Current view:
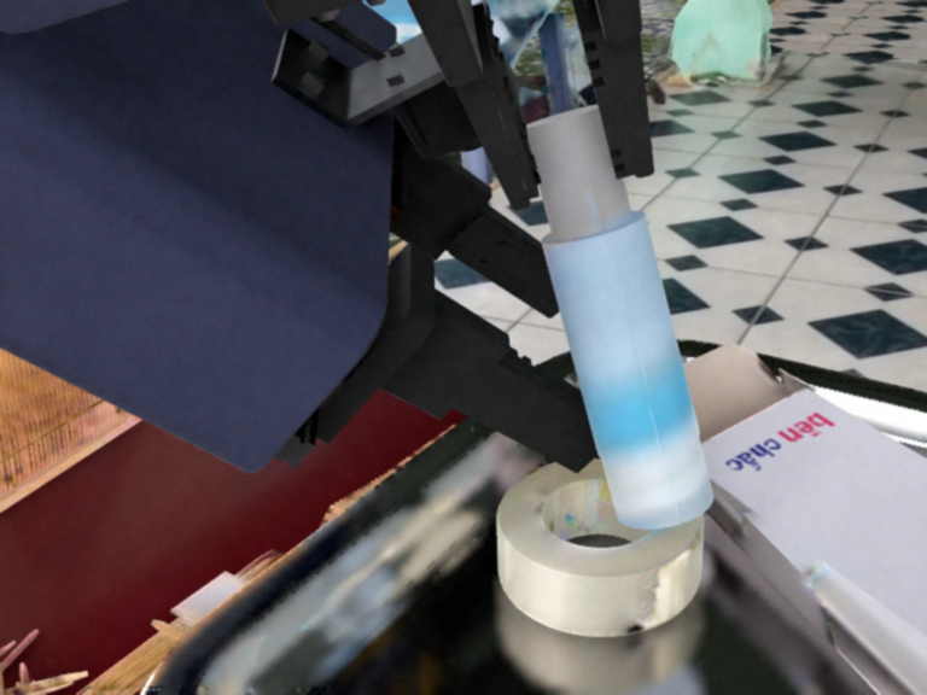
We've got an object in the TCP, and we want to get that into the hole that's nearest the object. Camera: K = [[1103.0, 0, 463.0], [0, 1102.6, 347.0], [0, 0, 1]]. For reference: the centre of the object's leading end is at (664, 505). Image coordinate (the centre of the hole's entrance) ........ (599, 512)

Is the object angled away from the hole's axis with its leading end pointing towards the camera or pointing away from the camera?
Towards

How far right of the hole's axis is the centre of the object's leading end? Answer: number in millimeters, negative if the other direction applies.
+14.3

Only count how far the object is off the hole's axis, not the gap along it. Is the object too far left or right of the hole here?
right

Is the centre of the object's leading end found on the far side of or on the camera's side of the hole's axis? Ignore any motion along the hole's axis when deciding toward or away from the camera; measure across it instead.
Camera's side

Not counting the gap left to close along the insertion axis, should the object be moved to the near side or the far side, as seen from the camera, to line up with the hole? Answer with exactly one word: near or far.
far

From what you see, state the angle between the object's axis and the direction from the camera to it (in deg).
65

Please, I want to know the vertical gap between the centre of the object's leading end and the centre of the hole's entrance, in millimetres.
9.5

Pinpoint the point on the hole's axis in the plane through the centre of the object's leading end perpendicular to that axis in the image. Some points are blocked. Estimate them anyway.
(600, 477)

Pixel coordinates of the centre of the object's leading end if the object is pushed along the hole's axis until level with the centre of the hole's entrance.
(662, 541)
